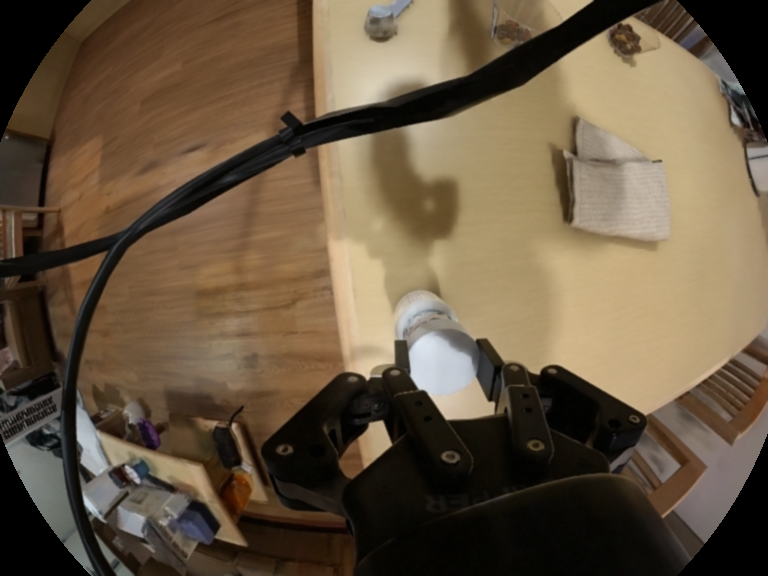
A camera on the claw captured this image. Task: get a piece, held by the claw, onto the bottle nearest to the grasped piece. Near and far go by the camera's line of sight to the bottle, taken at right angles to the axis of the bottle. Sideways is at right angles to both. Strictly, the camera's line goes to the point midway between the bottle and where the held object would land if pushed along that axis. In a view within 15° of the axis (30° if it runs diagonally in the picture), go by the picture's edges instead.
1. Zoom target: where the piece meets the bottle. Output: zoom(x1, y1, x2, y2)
zoom(380, 280, 500, 400)
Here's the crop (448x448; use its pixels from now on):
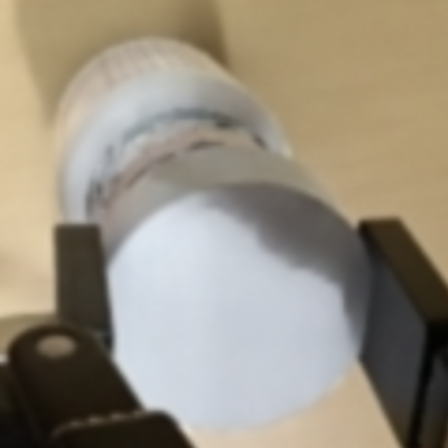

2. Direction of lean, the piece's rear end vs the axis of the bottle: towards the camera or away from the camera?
Away

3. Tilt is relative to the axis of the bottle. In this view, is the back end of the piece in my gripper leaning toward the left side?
Yes

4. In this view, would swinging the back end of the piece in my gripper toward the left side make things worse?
Yes
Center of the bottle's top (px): x=209, y=243
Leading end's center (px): x=223, y=268
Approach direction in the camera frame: [0.02, -0.12, 0.99]
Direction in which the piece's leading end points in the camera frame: [0.05, -0.22, 0.98]
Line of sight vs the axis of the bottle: 21 degrees
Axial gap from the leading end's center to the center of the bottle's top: 13.8 mm
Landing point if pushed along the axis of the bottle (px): x=210, y=243
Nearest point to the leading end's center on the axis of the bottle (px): x=222, y=269
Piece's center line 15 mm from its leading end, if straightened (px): x=240, y=301
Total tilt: 6 degrees
